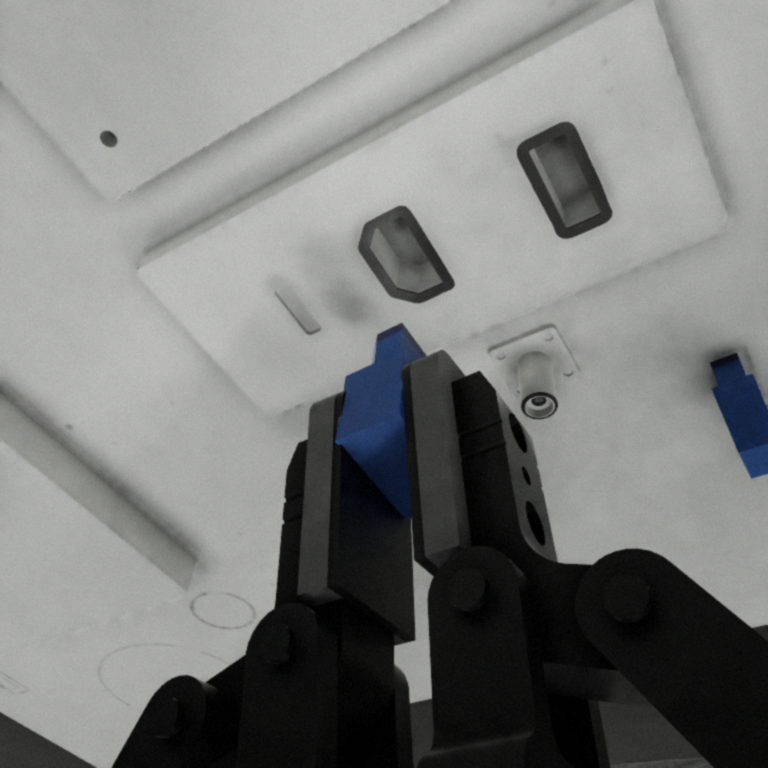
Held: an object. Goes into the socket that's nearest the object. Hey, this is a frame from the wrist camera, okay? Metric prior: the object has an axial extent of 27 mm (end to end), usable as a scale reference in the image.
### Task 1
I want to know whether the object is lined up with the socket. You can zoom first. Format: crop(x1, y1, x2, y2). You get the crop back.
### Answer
crop(160, 170, 560, 570)
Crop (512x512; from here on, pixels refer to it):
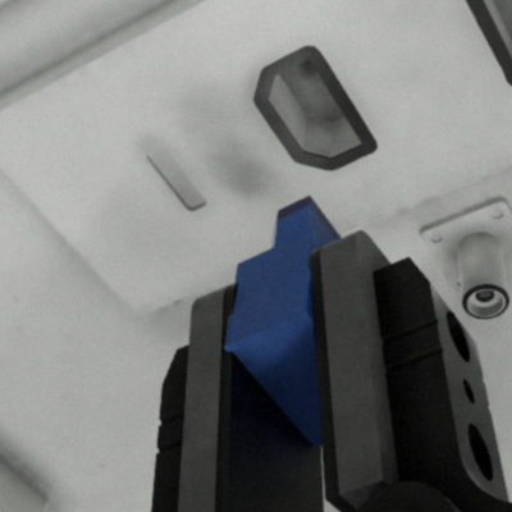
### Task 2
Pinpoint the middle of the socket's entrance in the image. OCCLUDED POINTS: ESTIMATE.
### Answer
(311, 115)
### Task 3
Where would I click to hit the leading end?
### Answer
(318, 249)
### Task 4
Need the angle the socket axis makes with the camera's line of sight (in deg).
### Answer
32
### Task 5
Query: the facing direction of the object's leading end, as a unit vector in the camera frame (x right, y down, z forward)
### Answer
[0.06, -0.65, 0.76]
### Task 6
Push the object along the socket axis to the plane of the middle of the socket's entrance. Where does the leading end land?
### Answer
(326, 129)
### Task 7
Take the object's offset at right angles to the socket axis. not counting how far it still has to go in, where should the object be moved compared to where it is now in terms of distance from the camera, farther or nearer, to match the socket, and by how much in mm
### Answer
nearer, 2.5 mm
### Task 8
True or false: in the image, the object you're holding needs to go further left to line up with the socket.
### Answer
True
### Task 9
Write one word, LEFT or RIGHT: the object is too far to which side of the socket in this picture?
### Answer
RIGHT
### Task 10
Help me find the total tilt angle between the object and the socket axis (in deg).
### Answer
1
